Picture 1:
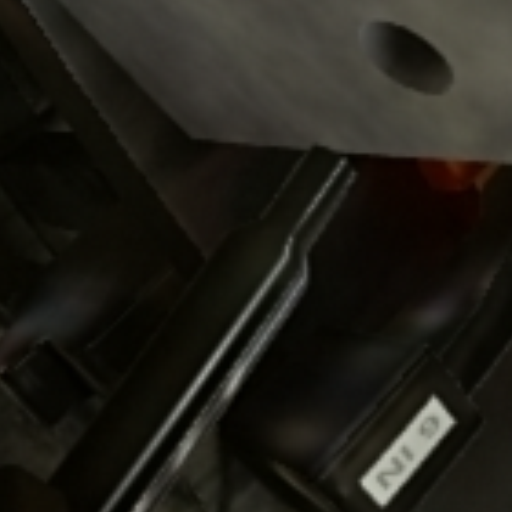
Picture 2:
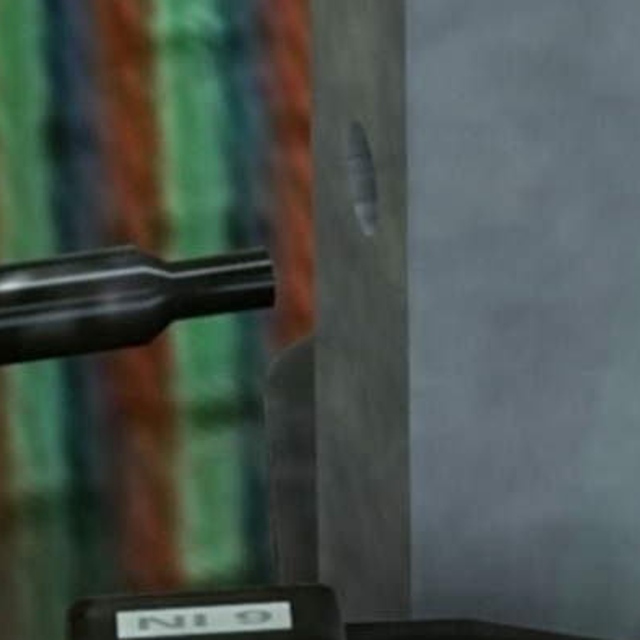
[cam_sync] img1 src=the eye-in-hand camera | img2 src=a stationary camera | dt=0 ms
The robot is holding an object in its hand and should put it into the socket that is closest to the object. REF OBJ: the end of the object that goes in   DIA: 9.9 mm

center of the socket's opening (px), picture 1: [405, 58]
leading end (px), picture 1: [332, 161]
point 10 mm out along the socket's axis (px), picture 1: [356, 131]
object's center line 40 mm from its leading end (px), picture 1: [117, 472]
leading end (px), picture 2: [267, 277]
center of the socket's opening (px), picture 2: [362, 178]
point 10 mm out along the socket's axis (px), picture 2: [264, 190]
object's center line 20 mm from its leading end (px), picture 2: [69, 305]
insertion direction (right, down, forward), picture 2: [0.97, -0.12, 0.23]
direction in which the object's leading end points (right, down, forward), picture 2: [0.96, -0.13, 0.23]
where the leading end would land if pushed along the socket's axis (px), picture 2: [374, 264]
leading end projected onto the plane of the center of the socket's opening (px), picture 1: [383, 86]

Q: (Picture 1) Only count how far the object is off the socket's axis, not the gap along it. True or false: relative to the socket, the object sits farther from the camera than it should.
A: True
